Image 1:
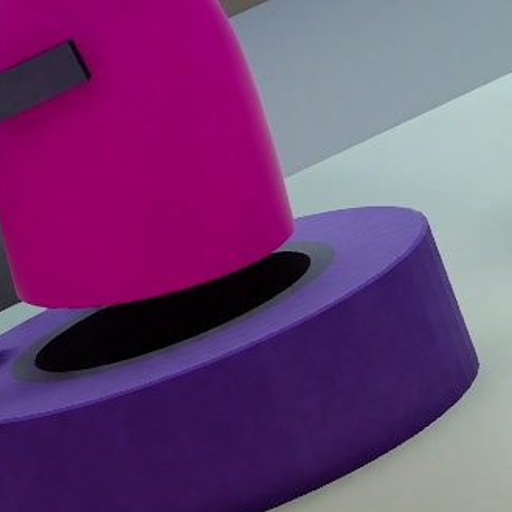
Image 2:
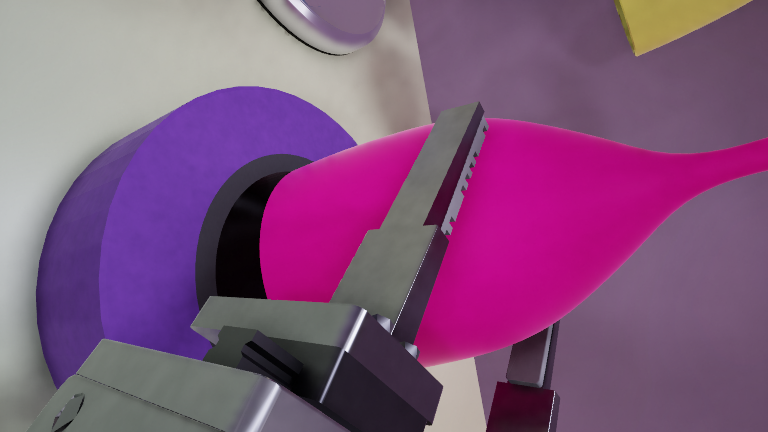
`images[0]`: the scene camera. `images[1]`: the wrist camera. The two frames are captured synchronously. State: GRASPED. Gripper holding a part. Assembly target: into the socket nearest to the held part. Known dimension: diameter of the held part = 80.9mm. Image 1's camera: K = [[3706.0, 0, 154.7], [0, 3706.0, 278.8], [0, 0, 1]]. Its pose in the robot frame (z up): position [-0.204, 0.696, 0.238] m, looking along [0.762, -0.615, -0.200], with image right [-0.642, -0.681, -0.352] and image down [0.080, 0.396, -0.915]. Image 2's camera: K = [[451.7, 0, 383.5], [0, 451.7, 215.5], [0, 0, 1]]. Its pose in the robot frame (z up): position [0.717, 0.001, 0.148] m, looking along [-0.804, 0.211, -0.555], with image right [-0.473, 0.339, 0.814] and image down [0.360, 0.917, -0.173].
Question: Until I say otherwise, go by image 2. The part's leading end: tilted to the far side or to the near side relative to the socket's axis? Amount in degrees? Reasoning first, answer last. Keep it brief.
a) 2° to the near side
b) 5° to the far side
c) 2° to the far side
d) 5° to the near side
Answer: Leading end at (337, 267)
50 mm back along its center line: (457, 236)
If it were straight, that would be at (455, 251)
The difference has a component of 5.5 px to the far side
At about 1.33 px/mm, that's 5.5 / 1.33 = 4.1 mm
Its rear end leans asin(4.1 / 50) = 5° that way, so its leading end points to the near side
=> d
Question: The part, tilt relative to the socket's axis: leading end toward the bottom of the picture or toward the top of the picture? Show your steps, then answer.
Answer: Leading end at (337, 267)
50 mm back along its center line: (457, 236)
If it were straight, that would be at (455, 251)
The difference has a component of 14.7 px toward the top of the picture
At about 3.07 px/mm, that's 14.7 / 3.07 = 4.8 mm
Its rear end leans asin(4.8 / 50) = 6° that way, so its leading end points toward the bottom of the picture
=> down
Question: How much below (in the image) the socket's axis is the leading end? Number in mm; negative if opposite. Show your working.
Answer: Leading end at (337, 267), socket at (307, 273)
Gap along the axis ≈ 15.5 mm
Pushed straight in, it lands at (308, 272)
Its miss has a component of 1.2 px toward the top of the picture
Scale that way ≈ 2.5 px/mm
Offset = 1.2 / 2.5 = 0.5 mm
=> -0.5
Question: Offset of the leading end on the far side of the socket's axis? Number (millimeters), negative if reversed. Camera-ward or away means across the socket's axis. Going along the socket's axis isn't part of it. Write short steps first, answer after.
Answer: Image 2: leading end at (337, 267), socket at (307, 273)
Image 1: leading end at (155, 260), socket at (172, 310)
Let g be the gap along the axis, d the offset away from image 2's camera, and s the offset downward in image 2
s ≈ -0.5 mm
In image 2 it looks 11.8 mm out along the axis: 0.71 g + 0.7 d = 11.8
In image 1 it looks 14.9 mm out along the axis: 0.98 g - 0.2 d - 0.06 s = 14.9
Solving: g = 15.4 mm, d = 1.2 mm
=> 1.2
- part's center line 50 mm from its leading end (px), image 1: (113, 91)
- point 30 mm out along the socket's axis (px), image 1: (135, 213)
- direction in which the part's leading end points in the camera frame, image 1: [0.24, 0.94, 0.25]
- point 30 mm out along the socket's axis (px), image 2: (366, 265)
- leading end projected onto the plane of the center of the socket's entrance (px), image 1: (175, 310)
